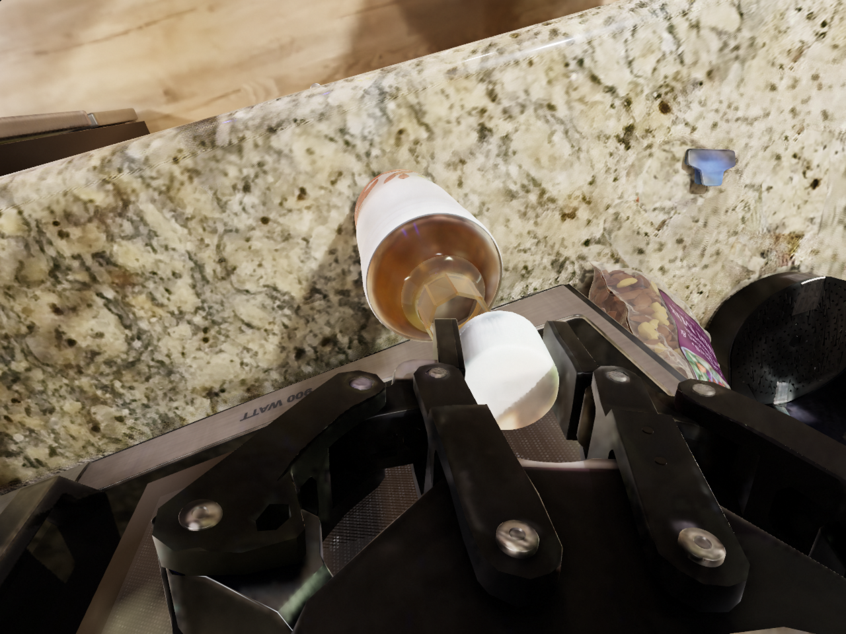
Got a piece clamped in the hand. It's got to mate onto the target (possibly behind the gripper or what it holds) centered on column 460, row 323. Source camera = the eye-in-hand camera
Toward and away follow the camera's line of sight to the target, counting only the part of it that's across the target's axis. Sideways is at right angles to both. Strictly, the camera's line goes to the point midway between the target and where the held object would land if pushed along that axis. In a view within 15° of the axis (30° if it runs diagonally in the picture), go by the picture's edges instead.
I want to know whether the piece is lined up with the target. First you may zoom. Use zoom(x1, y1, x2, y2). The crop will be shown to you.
zoom(390, 250, 590, 450)
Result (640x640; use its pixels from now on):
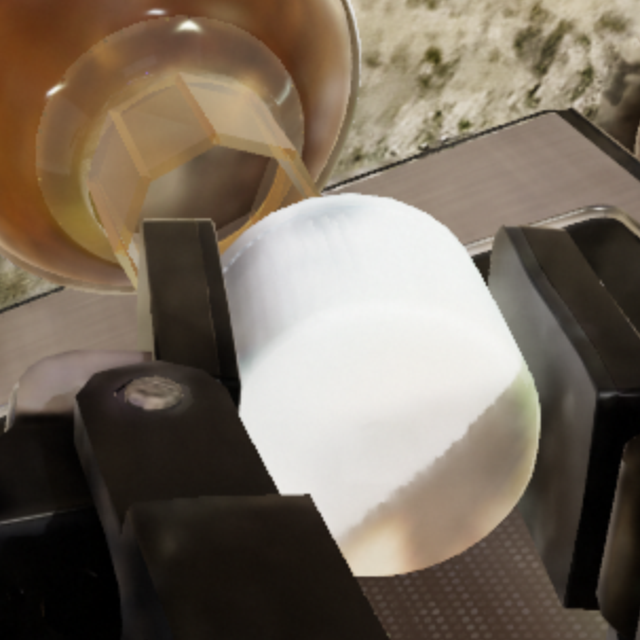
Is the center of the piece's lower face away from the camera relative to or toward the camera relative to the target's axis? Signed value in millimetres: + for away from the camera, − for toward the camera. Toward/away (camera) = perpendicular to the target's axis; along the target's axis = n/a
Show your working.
Leading end at x=341, y=326, target at x=224, y=235
Gap along the axis ≈ 19.8 mm
Pushed straight on, it lands at x=291, y=247
Its miss has a component of 44.9 px away from the camera
Scale that way ≈ 7.74 px/mm
Offset = 44.9 / 7.74 = 5.8 mm
Answer: 5.8
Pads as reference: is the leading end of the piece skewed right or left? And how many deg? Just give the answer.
0 degrees
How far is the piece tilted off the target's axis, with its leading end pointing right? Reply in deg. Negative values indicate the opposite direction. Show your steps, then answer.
Leading end at x=341, y=326
20 mm back along its center line: x=370, y=432
If it were straight, that would be at x=403, y=424
The difference has a component of 33.0 px left
At about 10.81 px/mm, that's 33.0 / 10.81 = 3.1 mm
Its back end leans asin(3.1 / 20) = 9° that way, so its leading end points right
Answer: 9
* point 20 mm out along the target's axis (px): x=268, y=314
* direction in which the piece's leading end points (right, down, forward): [0.00, -0.43, 0.90]
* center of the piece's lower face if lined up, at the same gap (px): x=267, y=313
